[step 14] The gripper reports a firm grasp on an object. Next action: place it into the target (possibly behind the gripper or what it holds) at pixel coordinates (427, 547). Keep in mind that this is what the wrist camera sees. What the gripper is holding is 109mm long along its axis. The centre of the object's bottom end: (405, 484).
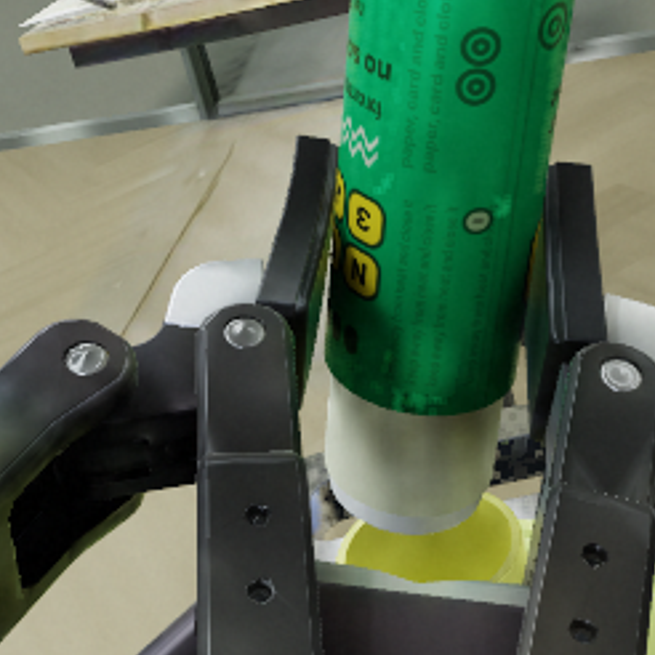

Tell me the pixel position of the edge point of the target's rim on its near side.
(443, 604)
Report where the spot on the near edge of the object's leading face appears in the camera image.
(417, 537)
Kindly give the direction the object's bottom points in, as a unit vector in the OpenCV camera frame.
[-0.06, 0.90, 0.43]
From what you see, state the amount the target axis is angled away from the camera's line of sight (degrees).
51°
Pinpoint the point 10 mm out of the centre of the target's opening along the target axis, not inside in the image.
(413, 497)
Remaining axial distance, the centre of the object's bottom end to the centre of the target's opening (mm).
10 mm
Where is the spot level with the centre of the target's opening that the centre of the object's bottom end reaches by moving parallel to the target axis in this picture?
(419, 533)
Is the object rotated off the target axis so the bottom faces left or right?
Left
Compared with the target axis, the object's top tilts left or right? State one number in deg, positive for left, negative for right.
-18
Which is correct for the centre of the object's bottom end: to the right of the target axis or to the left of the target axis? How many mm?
Left, 1 mm
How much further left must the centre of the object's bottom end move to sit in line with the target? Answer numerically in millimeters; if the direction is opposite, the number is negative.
-1
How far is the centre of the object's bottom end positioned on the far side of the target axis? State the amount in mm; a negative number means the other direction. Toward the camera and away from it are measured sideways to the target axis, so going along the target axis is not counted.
4
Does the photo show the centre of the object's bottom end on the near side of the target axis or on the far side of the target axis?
Far side
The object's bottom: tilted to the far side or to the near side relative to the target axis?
Far side
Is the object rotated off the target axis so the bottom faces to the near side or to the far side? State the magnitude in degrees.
Far side, 6°
